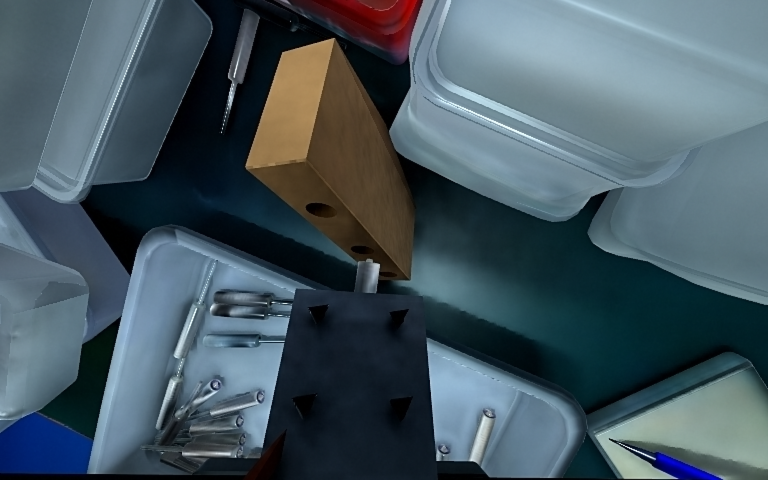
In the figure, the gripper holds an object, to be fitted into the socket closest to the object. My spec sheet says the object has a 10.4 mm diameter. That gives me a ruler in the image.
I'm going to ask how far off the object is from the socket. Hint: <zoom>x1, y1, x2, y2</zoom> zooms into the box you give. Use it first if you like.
<zoom>330, 240, 430, 340</zoom>
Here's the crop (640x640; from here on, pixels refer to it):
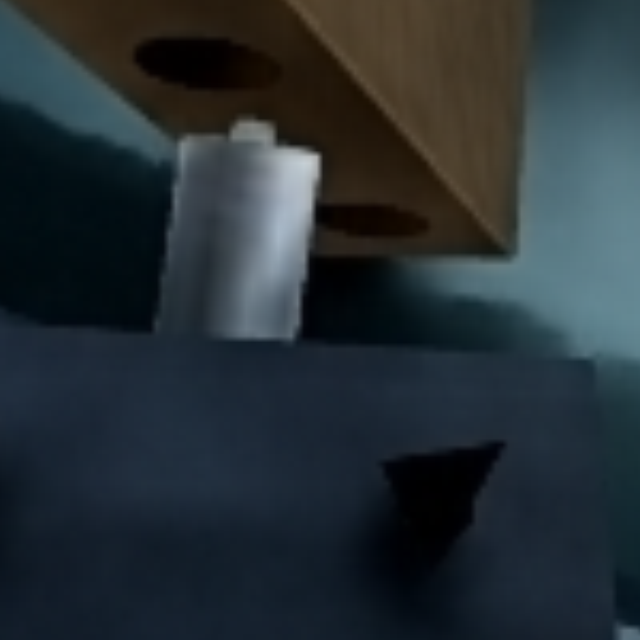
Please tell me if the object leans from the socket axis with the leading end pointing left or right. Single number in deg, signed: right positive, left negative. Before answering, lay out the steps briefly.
Leading end at (254, 120)
10 mm back along its center line: (236, 252)
If it were straight, that would be at (239, 248)
The difference has a component of 1.3 px left
At about 13.47 px/mm, that's 1.3 / 13.47 = 0.1 mm
Its back end leans asin(0.1 / 10) = 1° that way, so its leading end points right
Final answer: 1
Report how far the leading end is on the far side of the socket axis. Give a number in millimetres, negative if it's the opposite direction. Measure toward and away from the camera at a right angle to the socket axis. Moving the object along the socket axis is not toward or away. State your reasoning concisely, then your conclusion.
Leading end at (254, 120), socket at (207, 64)
Gap along the axis ≈ 2.4 mm
Pushed straight in, it lands at (258, 90)
Its miss has a component of 19.3 px to the far side
Scale that way ≈ 4.47 px/mm
Offset = 19.3 / 4.47 = 4.3 mm
Final answer: 4.3
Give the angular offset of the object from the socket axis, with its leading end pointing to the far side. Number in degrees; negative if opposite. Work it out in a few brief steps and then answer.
If it were straight, the object would be seen about 72° from end-on
It's seen about 86° from end-on
Its back end leans 86 - 72 = 14° to the far side, so its leading end points to the near side
Final answer: -14
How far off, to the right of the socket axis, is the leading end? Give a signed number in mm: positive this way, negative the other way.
4.0
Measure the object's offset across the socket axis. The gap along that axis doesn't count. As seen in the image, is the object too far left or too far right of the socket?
Too far right
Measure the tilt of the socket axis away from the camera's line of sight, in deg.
70
